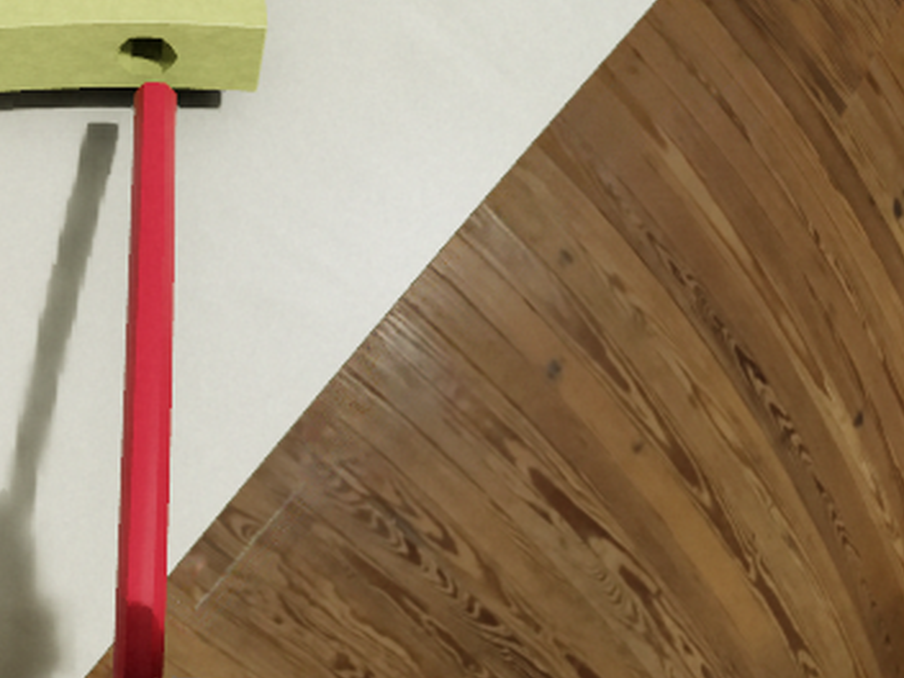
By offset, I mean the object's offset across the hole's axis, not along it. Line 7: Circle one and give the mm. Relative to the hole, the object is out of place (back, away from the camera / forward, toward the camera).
Back, away from the camera, 2 mm

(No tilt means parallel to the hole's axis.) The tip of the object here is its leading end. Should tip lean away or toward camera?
toward

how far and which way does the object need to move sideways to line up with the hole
2 mm left

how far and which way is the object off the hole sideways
2 mm right
